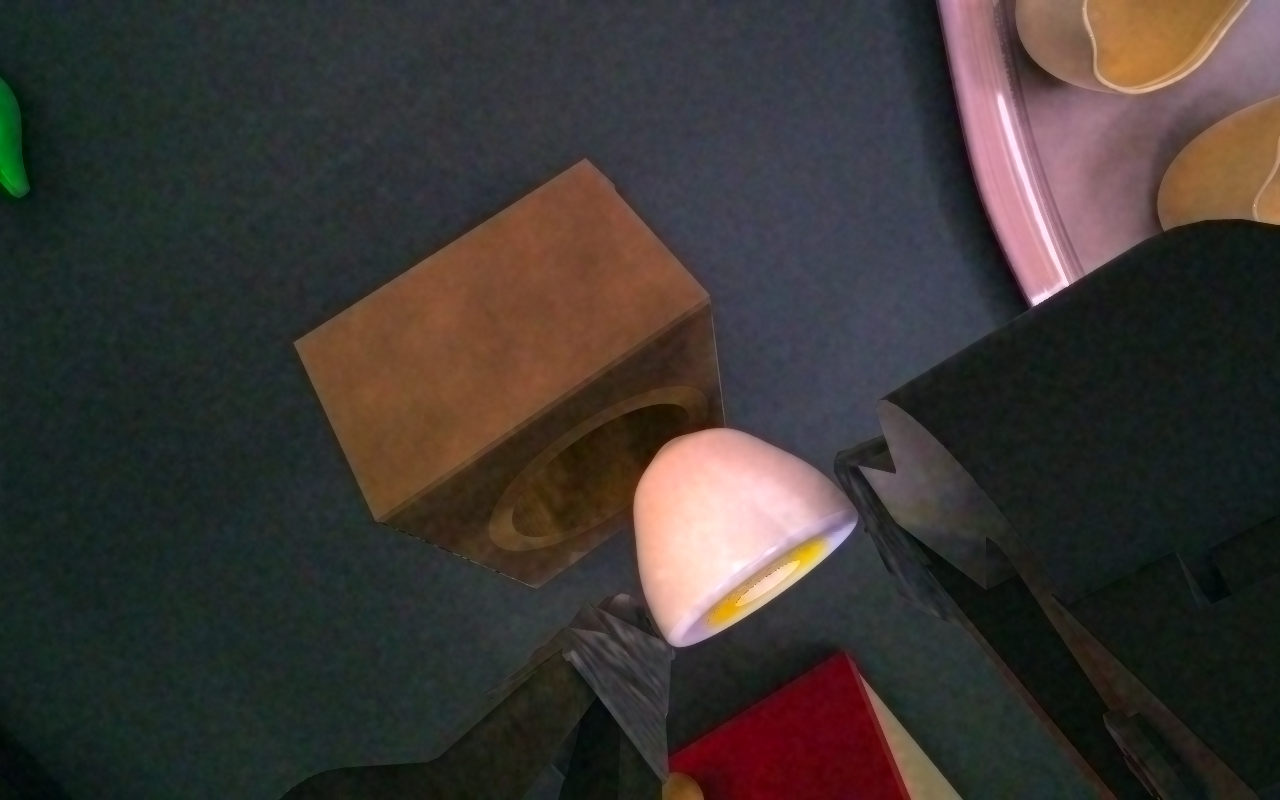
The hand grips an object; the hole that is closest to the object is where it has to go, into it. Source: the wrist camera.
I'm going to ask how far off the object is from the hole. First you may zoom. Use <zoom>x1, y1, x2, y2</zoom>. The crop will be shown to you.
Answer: <zoom>310, 240, 860, 790</zoom>
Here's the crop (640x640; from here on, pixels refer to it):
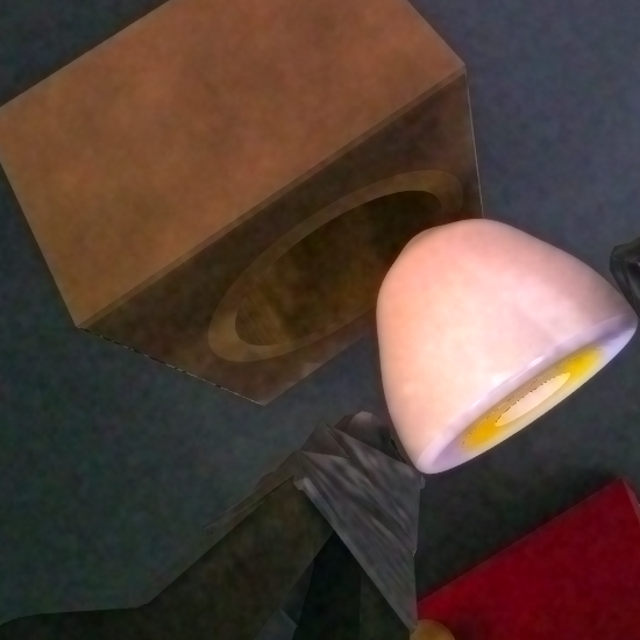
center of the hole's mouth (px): (343, 272)
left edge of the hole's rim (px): (244, 343)
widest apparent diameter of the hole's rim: 242 px
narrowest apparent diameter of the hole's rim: 89 px
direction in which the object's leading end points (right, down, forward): [-0.51, -0.73, 0.46]
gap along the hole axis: 3.0 mm
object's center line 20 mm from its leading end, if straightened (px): (491, 334)
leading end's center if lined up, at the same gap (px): (352, 286)
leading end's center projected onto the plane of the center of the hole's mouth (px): (408, 224)

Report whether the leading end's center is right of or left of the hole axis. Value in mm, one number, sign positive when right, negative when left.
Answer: +13.5

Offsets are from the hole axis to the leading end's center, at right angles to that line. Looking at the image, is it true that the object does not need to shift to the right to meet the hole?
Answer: Yes

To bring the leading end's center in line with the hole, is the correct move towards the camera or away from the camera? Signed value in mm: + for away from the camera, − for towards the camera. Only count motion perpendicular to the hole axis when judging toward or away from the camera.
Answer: +0.6

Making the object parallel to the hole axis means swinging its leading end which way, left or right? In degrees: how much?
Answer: 2 degrees left

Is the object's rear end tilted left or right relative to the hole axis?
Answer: left

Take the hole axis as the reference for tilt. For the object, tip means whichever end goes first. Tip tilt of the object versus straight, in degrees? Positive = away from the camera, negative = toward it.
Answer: +2°

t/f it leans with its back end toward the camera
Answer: true
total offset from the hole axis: 13.5 mm
